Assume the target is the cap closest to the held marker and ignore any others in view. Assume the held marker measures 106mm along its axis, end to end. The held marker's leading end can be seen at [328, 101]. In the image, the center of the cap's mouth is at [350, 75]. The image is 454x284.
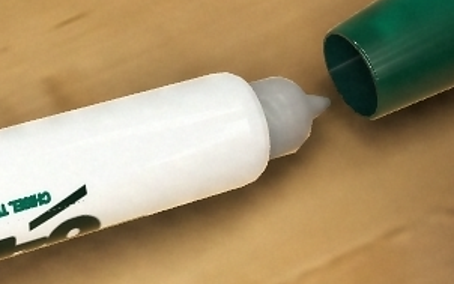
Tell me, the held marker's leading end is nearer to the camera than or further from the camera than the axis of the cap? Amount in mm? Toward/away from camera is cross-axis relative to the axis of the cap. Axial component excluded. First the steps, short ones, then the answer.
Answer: Leading end at [328, 101], cap at [350, 75]
Gap along the axis ≈ 4.5 mm
Pushed straight in, it lands at [353, 88]
Its miss has a component of 3.7 px further from the camera
Scale that way ≈ 2.64 px/mm
Offset = 3.7 / 2.64 = 1.4 mm
=> 1.4 mm further
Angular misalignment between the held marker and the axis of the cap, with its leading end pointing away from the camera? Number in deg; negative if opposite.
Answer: +8
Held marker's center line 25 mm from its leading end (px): [184, 142]
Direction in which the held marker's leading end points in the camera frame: [0.91, -0.28, 0.31]
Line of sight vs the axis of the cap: 67°
